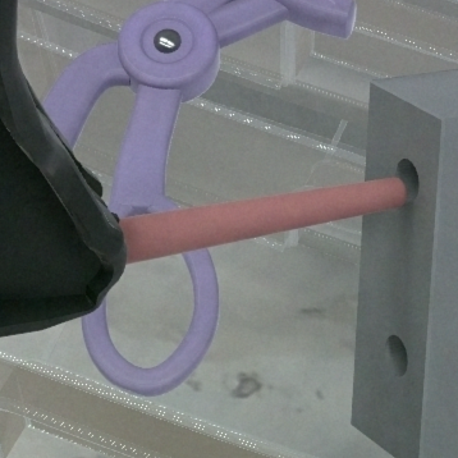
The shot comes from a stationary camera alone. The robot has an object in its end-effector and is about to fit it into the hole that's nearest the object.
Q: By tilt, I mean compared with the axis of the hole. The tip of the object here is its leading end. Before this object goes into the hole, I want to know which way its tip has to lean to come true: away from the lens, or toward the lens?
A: Toward the lens
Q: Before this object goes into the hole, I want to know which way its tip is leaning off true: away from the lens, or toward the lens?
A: Away from the lens
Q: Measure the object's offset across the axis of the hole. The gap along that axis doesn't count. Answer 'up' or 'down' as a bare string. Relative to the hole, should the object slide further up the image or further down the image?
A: up
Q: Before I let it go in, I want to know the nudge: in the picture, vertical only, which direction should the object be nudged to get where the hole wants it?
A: Up
